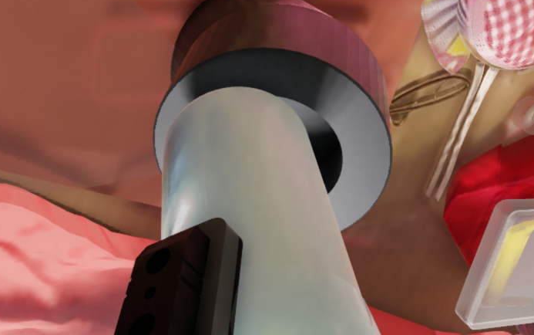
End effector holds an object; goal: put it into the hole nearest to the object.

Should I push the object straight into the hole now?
Not yet. Swing the object's back end 13.5° left and 6.3° to the far side, pivoting on its leading end. Move the object 13.7 mm right and 10.6 mm to the far side. Then guide it straight in.
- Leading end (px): (235, 147)
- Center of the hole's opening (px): (269, 158)
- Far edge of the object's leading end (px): (224, 203)
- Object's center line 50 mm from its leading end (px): (249, 236)
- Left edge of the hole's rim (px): (199, 141)
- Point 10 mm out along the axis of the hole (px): (266, 173)
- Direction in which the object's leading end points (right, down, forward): [-0.11, -0.53, 0.84]
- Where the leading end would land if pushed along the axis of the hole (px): (241, 129)
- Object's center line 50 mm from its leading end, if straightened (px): (207, 242)
